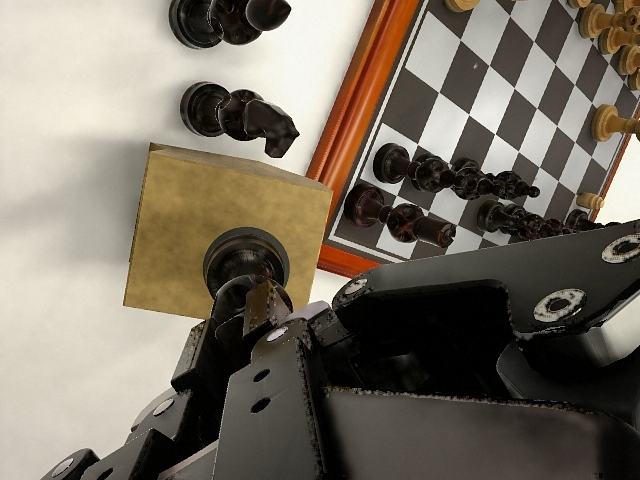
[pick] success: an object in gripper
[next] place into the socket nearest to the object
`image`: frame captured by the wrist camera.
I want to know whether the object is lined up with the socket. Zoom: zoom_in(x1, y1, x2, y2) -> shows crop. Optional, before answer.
zoom_in(170, 190, 350, 370)
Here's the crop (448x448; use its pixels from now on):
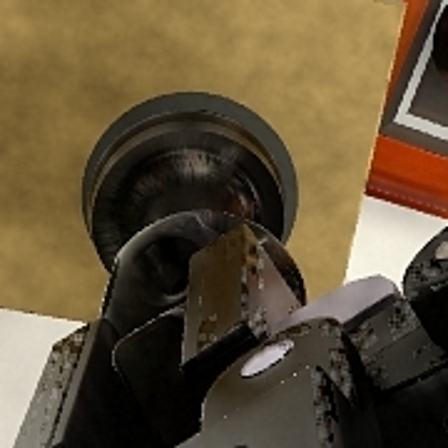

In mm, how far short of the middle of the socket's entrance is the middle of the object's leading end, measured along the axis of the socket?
Unclear when looking along the axis: roughly 11 to 36 mm. A look from the side would settle it.

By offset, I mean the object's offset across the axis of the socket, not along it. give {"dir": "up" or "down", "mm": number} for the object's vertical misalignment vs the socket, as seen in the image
{"dir": "up", "mm": 6.2}

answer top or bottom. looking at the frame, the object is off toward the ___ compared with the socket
top
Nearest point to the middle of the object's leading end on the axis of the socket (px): (188, 241)

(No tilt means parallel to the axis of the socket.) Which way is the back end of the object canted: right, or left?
It's canted right.

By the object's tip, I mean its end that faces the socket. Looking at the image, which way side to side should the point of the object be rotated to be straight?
Right
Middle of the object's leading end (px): (187, 202)

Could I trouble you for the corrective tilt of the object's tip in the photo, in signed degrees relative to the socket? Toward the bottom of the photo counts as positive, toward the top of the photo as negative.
+5°
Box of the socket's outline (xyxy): [100, 110, 280, 283]
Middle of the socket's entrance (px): (190, 197)
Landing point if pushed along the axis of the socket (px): (189, 163)
